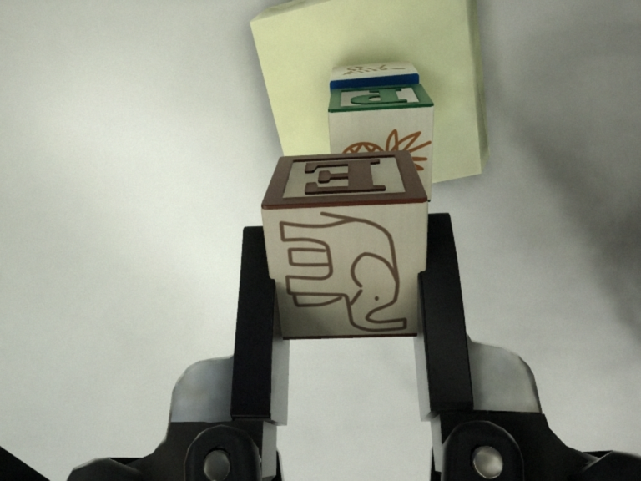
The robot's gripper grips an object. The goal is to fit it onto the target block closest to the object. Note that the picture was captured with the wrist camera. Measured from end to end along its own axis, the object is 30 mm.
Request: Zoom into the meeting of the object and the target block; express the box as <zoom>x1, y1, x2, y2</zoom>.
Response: <zoom>150, 20, 490, 360</zoom>
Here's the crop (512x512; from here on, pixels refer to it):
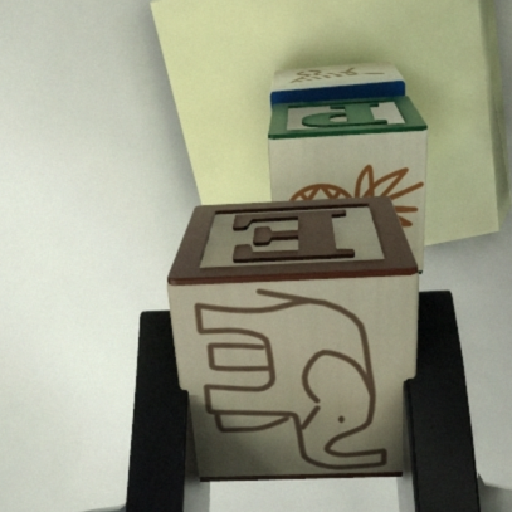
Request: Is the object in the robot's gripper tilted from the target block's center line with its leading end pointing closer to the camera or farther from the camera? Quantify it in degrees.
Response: Farther, 1°
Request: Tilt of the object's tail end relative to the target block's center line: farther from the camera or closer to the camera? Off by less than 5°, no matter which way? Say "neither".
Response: neither
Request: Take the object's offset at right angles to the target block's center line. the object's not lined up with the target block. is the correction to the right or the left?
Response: to the right
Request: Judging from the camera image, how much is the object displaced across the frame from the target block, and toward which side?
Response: 10 mm toward the left
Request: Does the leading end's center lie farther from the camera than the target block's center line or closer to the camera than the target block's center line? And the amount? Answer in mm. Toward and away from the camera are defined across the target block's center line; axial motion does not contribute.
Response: Farther, 2 mm
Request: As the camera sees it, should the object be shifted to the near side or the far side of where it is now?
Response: the near side
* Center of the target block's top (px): [348, 207]
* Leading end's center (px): [295, 290]
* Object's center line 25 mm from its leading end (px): [296, 366]
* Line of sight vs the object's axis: 23°
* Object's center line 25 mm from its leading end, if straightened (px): [294, 370]
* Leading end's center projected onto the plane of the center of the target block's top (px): [296, 224]
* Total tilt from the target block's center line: 1°
